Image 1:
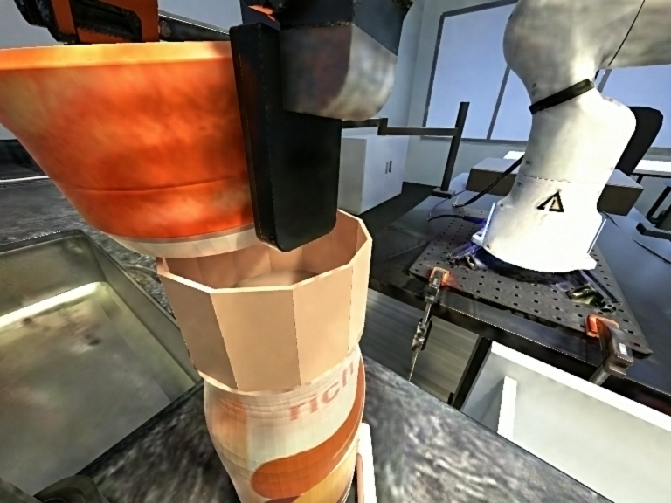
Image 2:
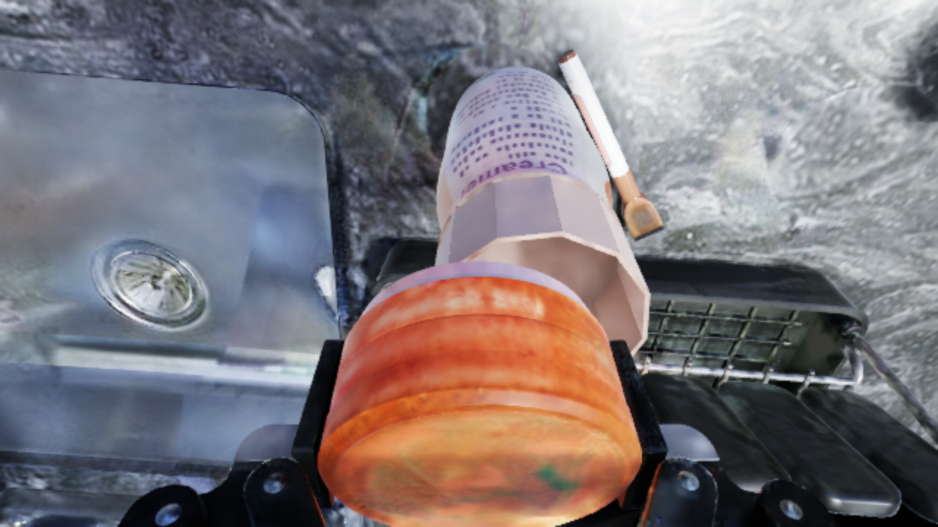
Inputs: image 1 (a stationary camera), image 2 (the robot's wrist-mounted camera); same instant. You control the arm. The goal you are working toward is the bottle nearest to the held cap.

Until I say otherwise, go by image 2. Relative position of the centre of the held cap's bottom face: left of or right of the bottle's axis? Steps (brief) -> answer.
Leading end at (475, 345), bottle at (537, 326)
Gap along the axis ≈ 8.6 mm
Pushed straight on, it lands at (475, 325)
Its miss has a component of 61.6 px left
Scale that way ≈ 3.42 px/mm
Offset = 61.6 / 3.42 = 18.0 mm
Final answer: Left
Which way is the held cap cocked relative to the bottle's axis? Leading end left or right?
Left
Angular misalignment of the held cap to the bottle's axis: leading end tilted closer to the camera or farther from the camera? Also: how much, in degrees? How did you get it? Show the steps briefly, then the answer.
Leading end at (475, 345)
30 mm back along its center line: (478, 449)
If it were straight, that would be at (471, 436)
The difference has a component of 14.4 px farther from the camera
At about 2.69 px/mm, that's 14.4 / 2.69 = 5.4 mm
Its back end leans asin(5.4 / 30) = 10° that way, so its leading end points closer to the camera
Final answer: Closer, 10°
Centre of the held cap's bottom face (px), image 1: (230, 196)
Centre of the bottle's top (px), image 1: (271, 230)
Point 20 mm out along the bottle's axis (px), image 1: (263, 166)
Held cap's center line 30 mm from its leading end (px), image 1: (195, 92)
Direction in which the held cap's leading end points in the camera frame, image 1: [0.04, 0.78, 0.62]
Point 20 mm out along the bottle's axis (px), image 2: (543, 377)
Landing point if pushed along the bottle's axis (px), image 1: (235, 219)
